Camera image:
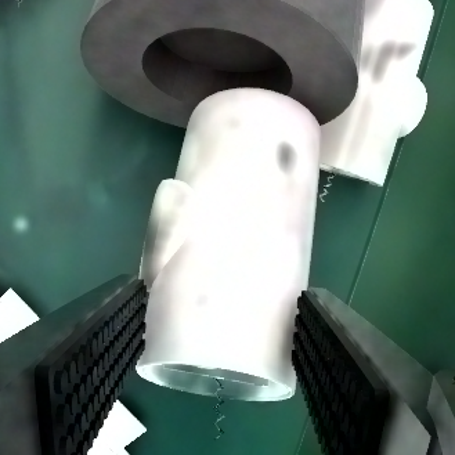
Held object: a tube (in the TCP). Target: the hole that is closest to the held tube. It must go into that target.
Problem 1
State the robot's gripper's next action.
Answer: Swing the tube's rear end 10 degrees further from the camera, pivoting on its leading end. Move the tube 16 mm to the left and 23 mm nearer to the camera. Then push it straight in.
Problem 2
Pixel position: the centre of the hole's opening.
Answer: [216, 73]
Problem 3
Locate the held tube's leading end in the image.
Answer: [256, 127]
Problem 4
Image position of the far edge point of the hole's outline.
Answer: [212, 109]
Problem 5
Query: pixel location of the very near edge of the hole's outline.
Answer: [222, 29]
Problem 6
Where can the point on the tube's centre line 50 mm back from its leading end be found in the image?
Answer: [235, 250]
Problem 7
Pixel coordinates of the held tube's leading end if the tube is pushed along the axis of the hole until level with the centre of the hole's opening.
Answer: [258, 117]
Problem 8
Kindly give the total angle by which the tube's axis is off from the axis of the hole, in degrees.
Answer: 10 degrees
